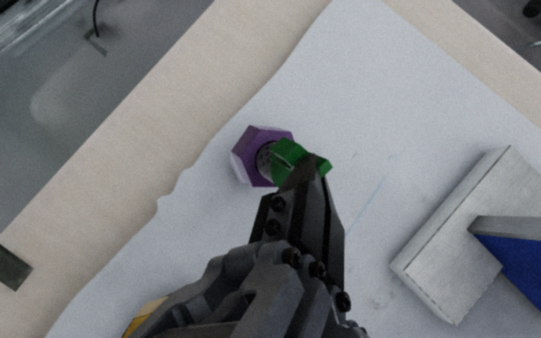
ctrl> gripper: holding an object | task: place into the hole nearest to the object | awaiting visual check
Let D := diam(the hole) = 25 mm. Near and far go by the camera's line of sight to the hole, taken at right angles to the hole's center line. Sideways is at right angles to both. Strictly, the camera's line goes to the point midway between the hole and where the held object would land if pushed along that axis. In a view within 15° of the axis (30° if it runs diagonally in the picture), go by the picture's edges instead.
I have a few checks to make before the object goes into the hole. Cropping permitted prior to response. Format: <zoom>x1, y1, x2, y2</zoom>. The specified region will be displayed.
<zoom>220, 70, 370, 220</zoom>
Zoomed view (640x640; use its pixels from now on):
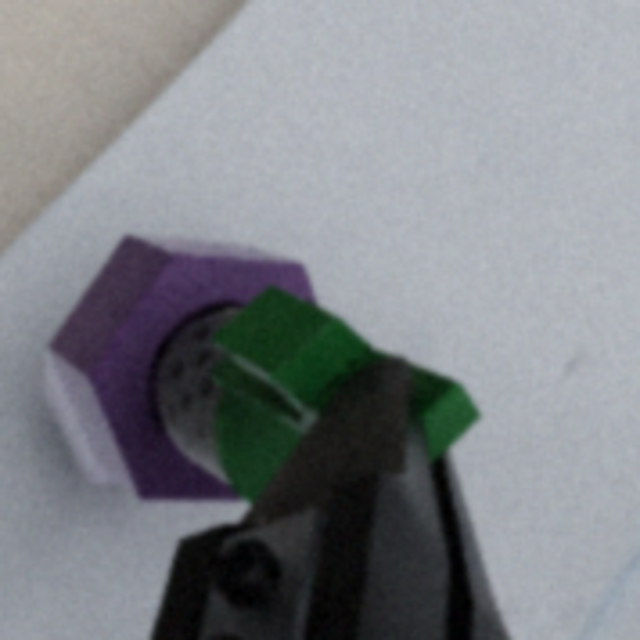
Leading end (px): (219, 380)
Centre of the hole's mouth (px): (224, 383)
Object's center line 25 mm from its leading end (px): (297, 422)
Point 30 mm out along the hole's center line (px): (318, 438)
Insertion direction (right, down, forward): [-0.41, -0.26, 0.87]
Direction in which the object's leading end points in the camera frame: [-0.41, -0.25, 0.88]
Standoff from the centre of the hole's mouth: 2 mm
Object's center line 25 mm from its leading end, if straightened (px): (297, 424)
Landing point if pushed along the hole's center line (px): (214, 376)
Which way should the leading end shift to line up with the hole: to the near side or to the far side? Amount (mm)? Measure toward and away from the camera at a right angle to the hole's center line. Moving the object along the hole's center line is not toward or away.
Far side, 2 mm
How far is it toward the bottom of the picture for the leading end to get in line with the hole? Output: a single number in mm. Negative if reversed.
0
